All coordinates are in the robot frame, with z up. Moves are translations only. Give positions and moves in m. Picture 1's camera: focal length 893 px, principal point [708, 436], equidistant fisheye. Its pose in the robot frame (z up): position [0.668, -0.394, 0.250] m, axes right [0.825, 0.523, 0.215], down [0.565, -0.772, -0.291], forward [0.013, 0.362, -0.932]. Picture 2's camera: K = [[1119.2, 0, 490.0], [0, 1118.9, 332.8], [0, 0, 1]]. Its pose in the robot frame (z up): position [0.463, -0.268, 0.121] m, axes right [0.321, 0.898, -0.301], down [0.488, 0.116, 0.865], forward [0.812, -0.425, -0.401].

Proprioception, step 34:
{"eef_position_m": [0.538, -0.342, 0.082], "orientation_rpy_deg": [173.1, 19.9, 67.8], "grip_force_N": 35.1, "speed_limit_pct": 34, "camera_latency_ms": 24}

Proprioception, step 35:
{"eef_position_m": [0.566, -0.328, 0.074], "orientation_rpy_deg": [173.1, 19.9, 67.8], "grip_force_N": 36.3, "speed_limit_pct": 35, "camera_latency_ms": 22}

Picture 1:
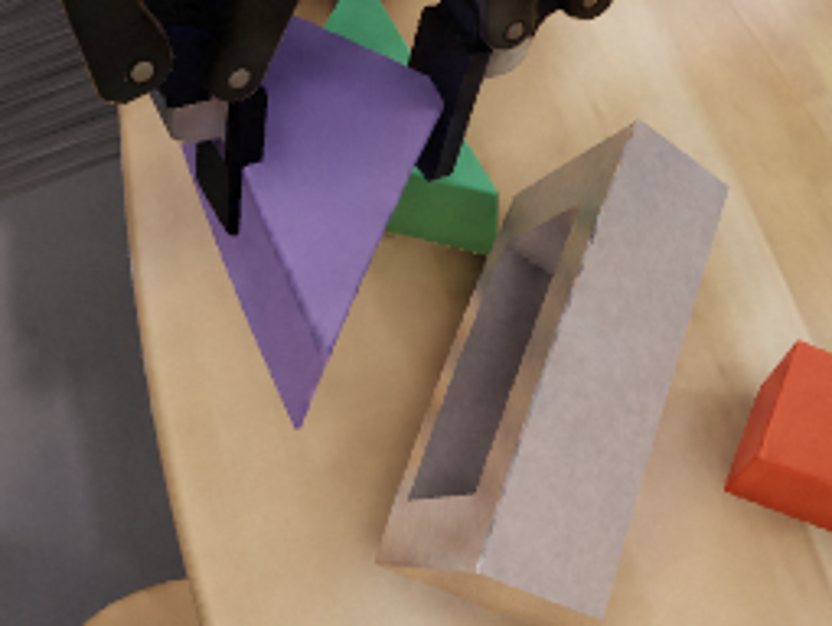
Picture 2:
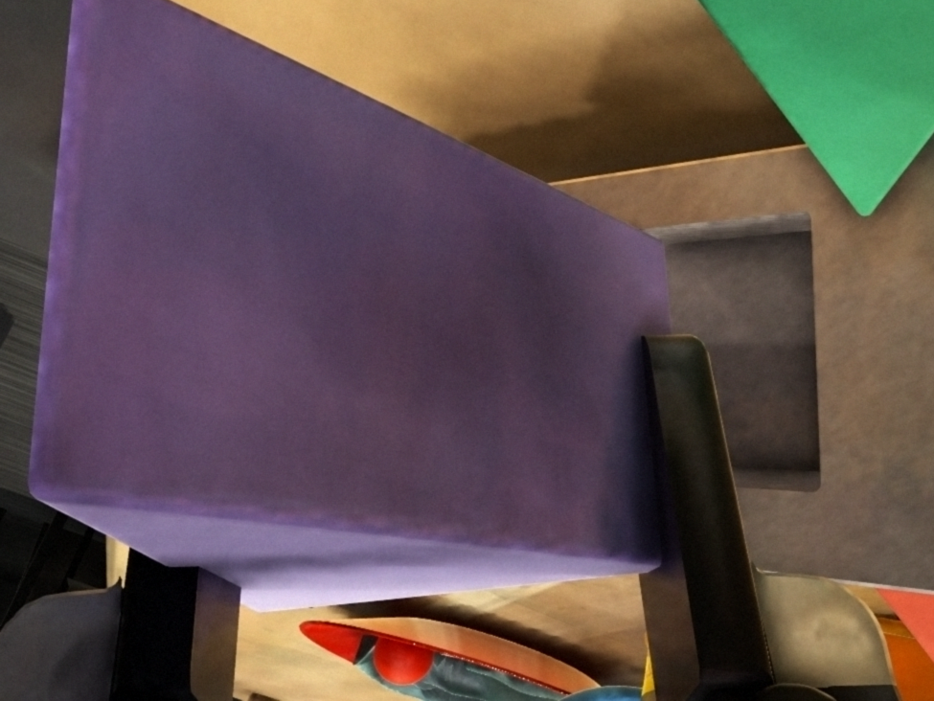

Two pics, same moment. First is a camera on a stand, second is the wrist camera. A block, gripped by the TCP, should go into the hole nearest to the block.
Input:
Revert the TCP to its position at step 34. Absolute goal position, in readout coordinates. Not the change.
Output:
[0.538, -0.342, 0.082]
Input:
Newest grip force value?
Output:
36.3 N
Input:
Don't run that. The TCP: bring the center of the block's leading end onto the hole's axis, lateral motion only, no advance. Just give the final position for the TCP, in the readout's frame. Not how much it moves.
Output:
[0.561, -0.332, 0.064]
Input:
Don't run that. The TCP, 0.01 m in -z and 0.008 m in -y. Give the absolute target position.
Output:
[0.566, -0.336, 0.064]
